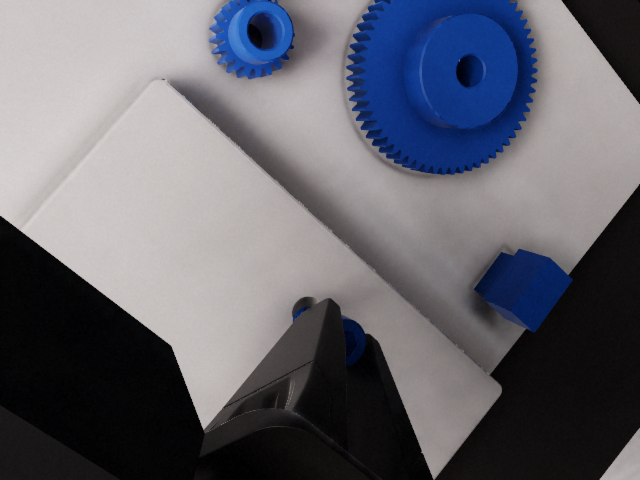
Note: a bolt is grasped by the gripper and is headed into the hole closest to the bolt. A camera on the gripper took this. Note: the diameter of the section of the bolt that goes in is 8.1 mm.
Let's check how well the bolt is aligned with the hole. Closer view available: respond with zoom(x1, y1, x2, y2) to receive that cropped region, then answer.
zoom(250, 270, 350, 370)
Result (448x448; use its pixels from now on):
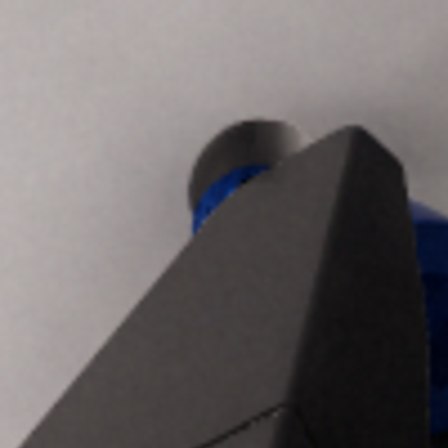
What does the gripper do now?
Tilt the bolt's tail end 2.2 degrees left and 3.3 degrees down in the image, pivoting on its leading end. Move the bolt 1.2 mm right and 1.8 mm up in the image. Then guide it straight in.
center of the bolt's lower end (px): [249, 223]
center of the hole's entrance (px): [256, 187]
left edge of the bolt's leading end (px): [188, 230]
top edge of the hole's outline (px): [256, 120]
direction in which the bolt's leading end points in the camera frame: [-0.37, -0.11, 0.92]
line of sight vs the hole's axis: 24.3 degrees
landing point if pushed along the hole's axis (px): [239, 214]
